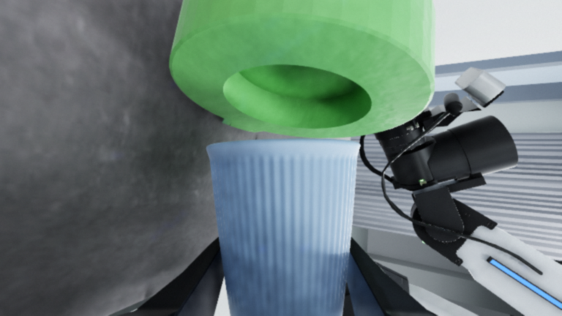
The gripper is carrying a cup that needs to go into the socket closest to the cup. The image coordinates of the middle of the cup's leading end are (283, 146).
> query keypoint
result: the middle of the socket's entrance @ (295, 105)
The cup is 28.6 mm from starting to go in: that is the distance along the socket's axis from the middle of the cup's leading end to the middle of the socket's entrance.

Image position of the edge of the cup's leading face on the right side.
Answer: (356, 144)
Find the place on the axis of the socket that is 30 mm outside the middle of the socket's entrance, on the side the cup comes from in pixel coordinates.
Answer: (289, 152)
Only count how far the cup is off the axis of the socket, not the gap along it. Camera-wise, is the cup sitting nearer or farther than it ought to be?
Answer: nearer
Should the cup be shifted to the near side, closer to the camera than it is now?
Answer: No
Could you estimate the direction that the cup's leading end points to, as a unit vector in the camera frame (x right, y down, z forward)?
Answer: [-0.02, -1.00, 0.03]
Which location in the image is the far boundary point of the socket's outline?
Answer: (291, 127)
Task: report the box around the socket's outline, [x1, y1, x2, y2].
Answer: [223, 64, 371, 128]
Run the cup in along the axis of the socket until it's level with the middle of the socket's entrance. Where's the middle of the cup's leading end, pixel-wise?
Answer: (289, 98)
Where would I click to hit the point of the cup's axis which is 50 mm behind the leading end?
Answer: (284, 235)
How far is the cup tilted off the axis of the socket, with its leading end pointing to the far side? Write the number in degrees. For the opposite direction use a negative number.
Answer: -9
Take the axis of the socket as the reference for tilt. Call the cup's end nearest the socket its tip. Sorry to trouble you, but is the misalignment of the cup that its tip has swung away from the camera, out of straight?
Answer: No
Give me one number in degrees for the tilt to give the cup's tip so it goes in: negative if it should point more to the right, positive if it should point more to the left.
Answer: -8°
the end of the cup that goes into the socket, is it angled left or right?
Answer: left
